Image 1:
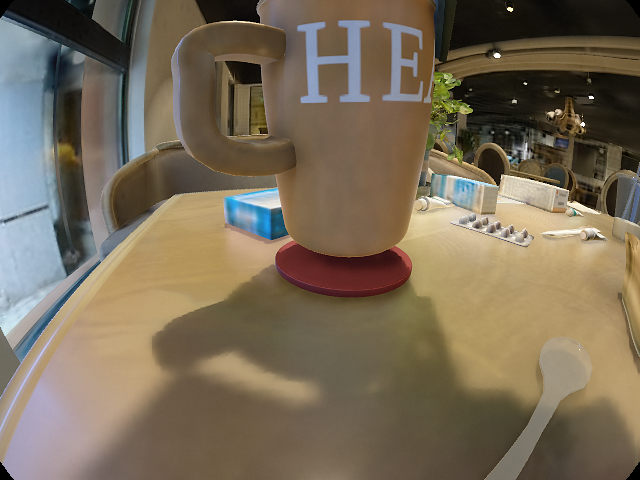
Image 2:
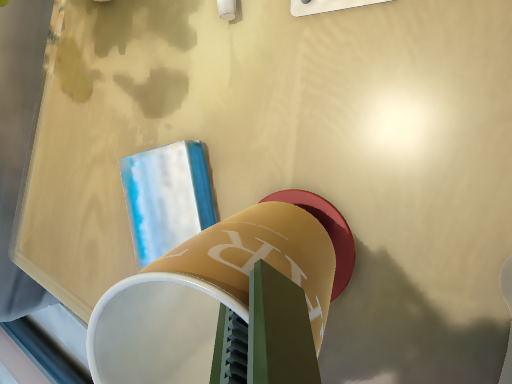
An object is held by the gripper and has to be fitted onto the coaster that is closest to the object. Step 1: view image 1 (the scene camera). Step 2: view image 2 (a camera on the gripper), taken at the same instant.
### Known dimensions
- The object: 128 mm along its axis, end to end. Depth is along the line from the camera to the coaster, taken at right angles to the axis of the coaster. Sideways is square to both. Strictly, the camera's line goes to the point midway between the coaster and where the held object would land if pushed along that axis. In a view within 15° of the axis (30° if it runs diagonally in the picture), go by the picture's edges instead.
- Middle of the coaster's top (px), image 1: (344, 254)
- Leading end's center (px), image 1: (346, 223)
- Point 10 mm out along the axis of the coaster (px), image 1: (345, 240)
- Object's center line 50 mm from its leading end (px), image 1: (347, 143)
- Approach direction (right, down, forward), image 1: [-0.03, 0.94, 0.34]
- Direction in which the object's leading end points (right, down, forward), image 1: [0.02, 0.85, 0.53]
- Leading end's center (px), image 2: (279, 254)
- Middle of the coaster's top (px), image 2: (292, 250)
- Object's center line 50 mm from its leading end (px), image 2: (253, 288)
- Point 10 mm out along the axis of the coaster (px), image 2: (287, 253)
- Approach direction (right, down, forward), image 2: [0.47, -0.06, 0.88]
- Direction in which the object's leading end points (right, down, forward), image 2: [0.34, -0.23, 0.91]
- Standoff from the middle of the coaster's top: 20.2 mm
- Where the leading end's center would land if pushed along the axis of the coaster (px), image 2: (291, 248)
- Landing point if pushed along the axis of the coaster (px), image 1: (344, 253)
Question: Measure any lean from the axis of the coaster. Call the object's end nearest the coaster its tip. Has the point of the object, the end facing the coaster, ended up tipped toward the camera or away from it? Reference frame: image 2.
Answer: Away from it
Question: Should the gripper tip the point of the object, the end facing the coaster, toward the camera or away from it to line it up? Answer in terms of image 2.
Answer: Toward the camera
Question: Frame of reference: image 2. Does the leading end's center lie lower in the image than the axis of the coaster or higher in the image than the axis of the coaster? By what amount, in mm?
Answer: Higher, 1.6 mm
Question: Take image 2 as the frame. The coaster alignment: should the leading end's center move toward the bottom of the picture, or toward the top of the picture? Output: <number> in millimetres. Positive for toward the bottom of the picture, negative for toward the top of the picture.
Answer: +1.6
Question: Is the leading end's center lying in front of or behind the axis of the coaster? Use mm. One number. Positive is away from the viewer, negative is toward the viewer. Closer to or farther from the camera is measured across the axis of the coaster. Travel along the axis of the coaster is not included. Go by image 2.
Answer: +0.2
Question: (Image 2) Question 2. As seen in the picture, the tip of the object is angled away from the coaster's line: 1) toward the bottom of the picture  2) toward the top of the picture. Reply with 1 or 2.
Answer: 2
